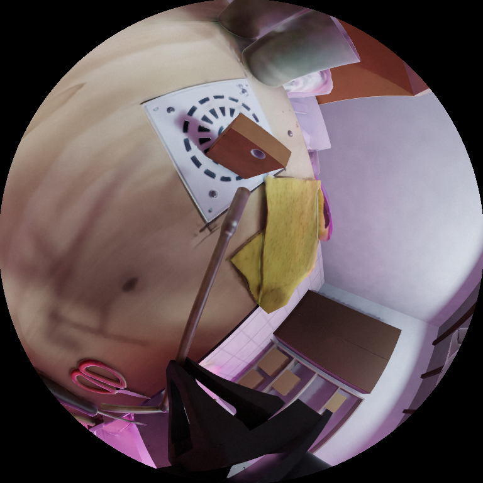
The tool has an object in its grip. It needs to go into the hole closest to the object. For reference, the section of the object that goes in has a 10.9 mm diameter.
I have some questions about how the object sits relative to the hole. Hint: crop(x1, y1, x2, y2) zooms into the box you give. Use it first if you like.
crop(200, 100, 330, 230)
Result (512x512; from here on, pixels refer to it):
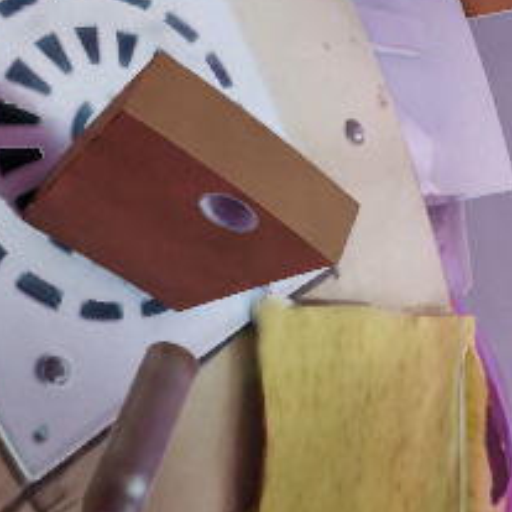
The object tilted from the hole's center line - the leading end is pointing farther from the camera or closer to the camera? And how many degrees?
Farther, 9.5°
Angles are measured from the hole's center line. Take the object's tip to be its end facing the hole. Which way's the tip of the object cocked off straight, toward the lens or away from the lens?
Away
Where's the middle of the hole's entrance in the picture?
(227, 212)
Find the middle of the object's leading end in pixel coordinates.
(174, 355)
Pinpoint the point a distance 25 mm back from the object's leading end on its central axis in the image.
(127, 467)
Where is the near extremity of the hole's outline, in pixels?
(233, 199)
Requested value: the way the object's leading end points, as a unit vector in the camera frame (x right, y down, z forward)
[0.35, -0.92, 0.19]
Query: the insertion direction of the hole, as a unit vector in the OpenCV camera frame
[0.39, -0.92, 0.03]
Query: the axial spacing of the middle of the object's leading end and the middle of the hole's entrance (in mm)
34.6 mm
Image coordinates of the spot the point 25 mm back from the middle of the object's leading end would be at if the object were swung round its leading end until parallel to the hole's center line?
(123, 471)
